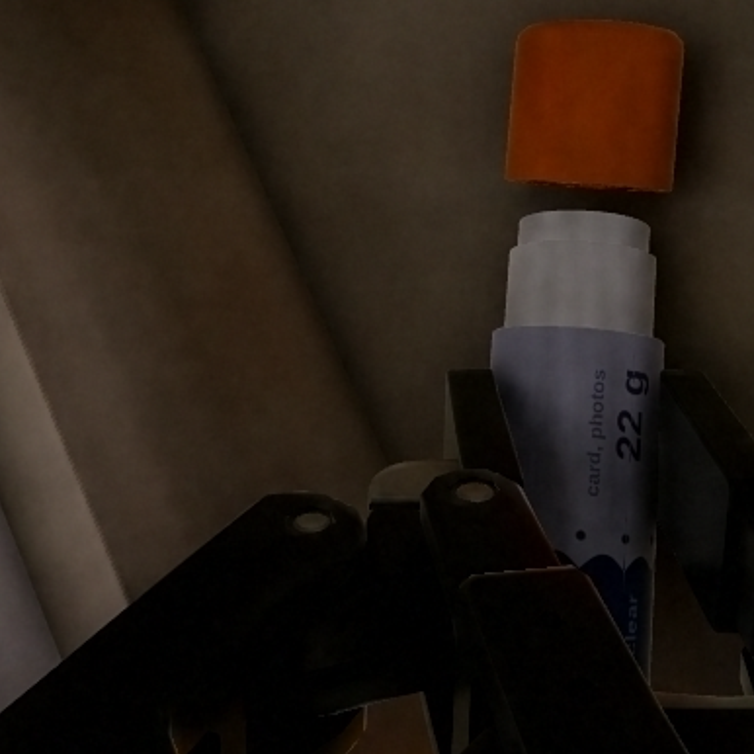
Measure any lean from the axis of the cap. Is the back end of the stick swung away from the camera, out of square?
No
